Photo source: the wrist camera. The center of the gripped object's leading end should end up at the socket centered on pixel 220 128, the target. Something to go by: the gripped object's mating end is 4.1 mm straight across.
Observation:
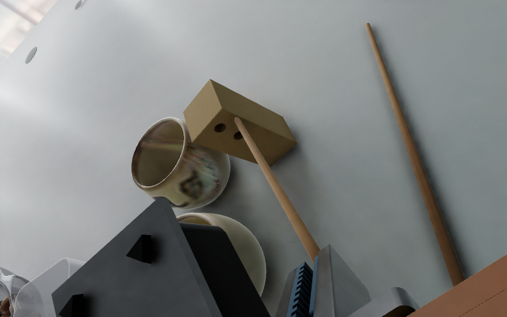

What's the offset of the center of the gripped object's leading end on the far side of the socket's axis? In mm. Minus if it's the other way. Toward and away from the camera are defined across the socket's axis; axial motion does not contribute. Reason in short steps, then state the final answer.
Leading end at (236, 118), socket at (220, 128)
Gap along the axis ≈ 2.1 mm
Pushed straight in, it lands at (235, 116)
Its miss has a component of 5.1 px toward the camera
Scale that way ≈ 1.04 px/mm
Offset = 5.1 / 1.04 = 4.9 mm
Answer: -4.9
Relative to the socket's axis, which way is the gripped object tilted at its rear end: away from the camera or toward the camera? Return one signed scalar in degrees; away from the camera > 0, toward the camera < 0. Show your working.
Leading end at (236, 118)
50 mm back along its center line: (266, 169)
If it were straight, that would be at (261, 177)
The difference has a component of 5.3 px toward the camera
At about 0.96 px/mm, that's 5.3 / 0.96 = 5.5 mm
Its rear end leans asin(5.5 / 50) = 6° that way, so its leading end points away from the camera
Answer: -6
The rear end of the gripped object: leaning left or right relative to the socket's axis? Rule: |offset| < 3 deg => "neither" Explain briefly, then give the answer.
Leading end at (236, 118)
50 mm back along its center line: (266, 169)
If it were straight, that would be at (261, 177)
The difference has a component of 6.7 px right
At about 1.77 px/mm, that's 6.7 / 1.77 = 3.8 mm
Its rear end leans asin(3.8 / 50) = 4° that way, so its leading end points left
Answer: right
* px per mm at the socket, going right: 1.5
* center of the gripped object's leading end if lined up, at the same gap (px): (221, 130)
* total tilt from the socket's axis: 8 deg
